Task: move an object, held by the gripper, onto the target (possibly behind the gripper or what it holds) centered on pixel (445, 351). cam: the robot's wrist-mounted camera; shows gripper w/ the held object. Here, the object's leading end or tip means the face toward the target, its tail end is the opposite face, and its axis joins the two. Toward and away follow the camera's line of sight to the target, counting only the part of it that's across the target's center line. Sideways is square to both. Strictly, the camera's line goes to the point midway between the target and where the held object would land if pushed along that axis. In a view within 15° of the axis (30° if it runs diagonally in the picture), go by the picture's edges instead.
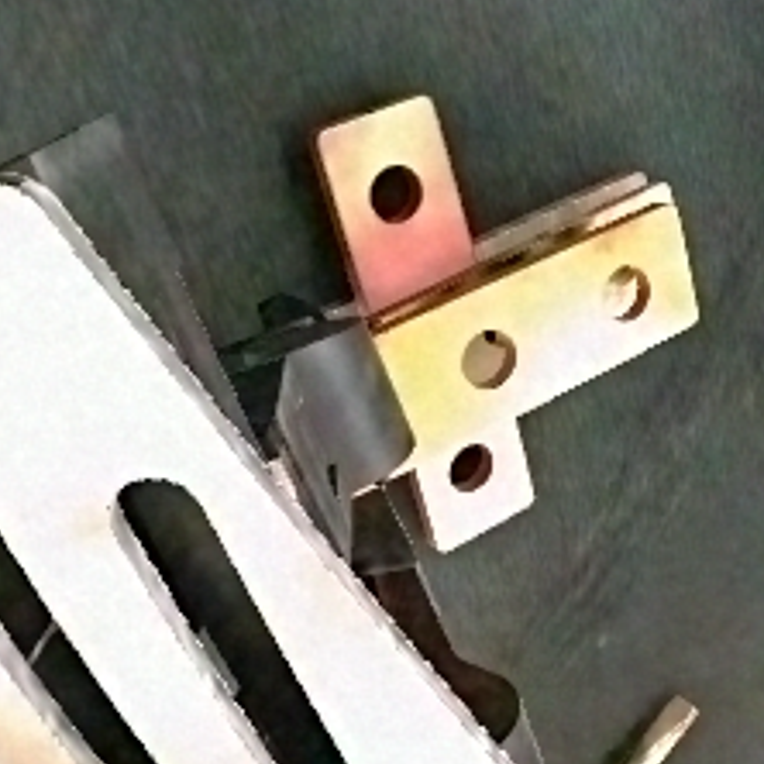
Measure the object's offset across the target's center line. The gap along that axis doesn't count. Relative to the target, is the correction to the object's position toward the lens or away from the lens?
Away from the lens
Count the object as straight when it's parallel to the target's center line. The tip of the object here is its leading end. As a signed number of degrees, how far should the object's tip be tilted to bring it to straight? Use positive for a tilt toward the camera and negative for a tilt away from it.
+6°
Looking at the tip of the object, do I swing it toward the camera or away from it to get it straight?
Toward
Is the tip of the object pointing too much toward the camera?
No
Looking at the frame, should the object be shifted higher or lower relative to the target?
Lower
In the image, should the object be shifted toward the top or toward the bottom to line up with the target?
Toward the bottom
